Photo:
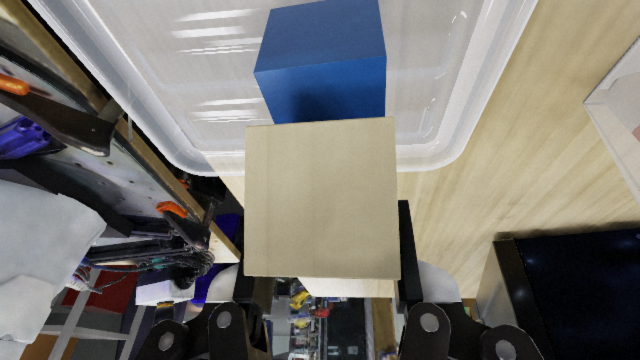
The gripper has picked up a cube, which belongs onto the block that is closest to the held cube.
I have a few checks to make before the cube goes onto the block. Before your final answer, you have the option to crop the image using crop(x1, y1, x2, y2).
crop(180, 0, 490, 310)
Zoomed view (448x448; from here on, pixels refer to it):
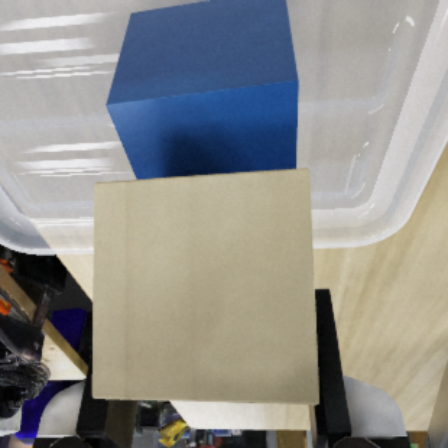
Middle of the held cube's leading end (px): (213, 200)
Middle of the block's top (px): (212, 166)
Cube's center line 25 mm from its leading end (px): (215, 287)
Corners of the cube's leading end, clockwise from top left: (92, 181), (310, 166), (297, 214), (155, 221)
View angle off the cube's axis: 76.4°
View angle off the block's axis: 43.5°
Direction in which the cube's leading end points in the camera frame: [-0.02, -1.00, 0.10]
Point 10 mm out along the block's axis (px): (211, 189)
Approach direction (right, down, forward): [0.04, -0.83, 0.55]
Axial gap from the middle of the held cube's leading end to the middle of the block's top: 15.9 mm
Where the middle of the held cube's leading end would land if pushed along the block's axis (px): (214, 162)
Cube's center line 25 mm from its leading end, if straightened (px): (211, 274)
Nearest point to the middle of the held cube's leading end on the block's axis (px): (211, 204)
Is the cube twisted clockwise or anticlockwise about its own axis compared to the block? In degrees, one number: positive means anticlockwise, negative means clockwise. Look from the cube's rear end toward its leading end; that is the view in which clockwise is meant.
+0.2
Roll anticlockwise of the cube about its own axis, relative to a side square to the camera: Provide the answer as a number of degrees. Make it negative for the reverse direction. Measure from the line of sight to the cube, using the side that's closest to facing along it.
+8.3
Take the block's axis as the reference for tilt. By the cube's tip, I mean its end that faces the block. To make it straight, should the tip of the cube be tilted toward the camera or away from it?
The tip should be tilted 28.2° away from the camera.
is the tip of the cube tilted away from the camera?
no
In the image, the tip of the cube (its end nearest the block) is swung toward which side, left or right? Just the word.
left
